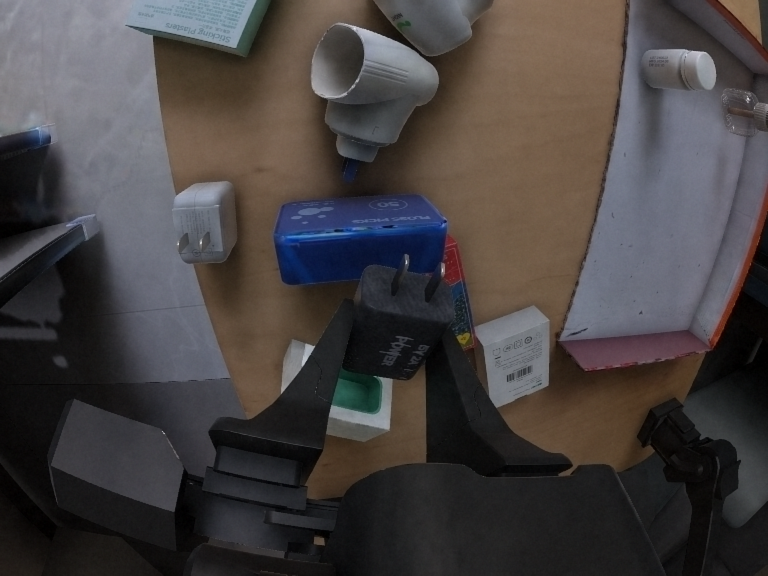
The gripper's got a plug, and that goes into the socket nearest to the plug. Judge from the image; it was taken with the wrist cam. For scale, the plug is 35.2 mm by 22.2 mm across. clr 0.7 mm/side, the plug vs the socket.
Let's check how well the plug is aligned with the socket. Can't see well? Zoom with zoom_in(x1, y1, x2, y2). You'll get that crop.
zoom_in(220, 110, 550, 440)
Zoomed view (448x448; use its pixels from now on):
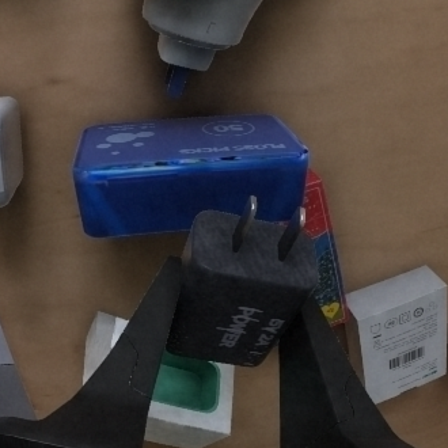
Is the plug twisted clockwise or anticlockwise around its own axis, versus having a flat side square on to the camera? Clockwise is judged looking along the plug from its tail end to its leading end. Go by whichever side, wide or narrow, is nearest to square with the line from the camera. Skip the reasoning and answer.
Anticlockwise
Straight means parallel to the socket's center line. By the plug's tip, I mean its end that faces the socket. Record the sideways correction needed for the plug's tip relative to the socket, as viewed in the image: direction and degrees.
Left, 11°
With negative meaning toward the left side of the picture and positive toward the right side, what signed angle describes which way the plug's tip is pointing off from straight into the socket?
+11°
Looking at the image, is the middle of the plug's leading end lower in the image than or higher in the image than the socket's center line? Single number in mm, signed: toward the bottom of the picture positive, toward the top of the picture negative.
+4.4
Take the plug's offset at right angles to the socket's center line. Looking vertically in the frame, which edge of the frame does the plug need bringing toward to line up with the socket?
The top edge
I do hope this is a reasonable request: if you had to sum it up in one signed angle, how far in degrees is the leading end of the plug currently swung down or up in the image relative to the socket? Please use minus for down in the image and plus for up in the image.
-6°
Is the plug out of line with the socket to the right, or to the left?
left
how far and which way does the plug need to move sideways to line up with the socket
10.8 mm right
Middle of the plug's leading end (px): [213, 334]
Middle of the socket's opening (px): [178, 378]
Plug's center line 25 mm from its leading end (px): [235, 291]
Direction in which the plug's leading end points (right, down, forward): [-0.27, 0.65, 0.71]
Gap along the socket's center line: 56.1 mm
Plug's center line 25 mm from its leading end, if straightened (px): [250, 302]
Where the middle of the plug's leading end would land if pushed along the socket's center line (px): [154, 384]
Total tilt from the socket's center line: 13°
